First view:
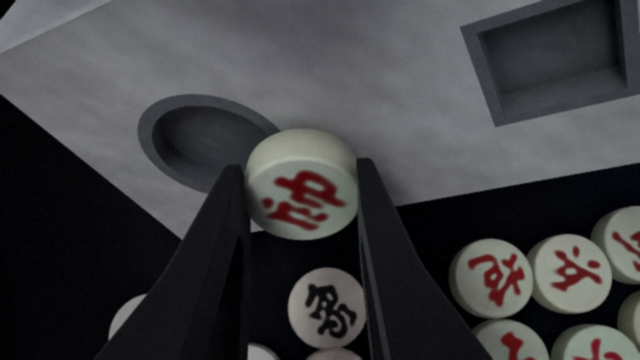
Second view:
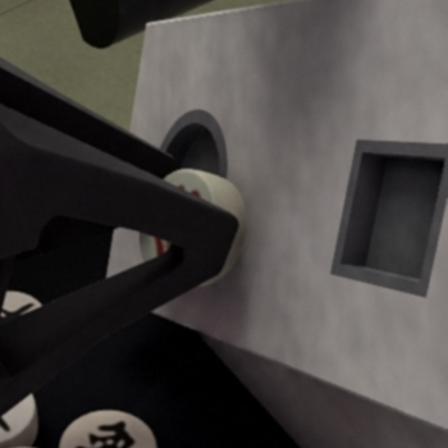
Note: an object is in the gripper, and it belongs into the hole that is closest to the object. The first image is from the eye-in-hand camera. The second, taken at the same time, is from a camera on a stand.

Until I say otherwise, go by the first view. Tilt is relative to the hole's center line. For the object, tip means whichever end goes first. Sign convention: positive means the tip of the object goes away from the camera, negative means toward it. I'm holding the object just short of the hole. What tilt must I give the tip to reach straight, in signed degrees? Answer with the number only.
-11
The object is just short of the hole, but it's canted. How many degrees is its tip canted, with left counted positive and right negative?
+5°
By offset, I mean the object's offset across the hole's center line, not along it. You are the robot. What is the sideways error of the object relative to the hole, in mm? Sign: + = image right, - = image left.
+21 mm
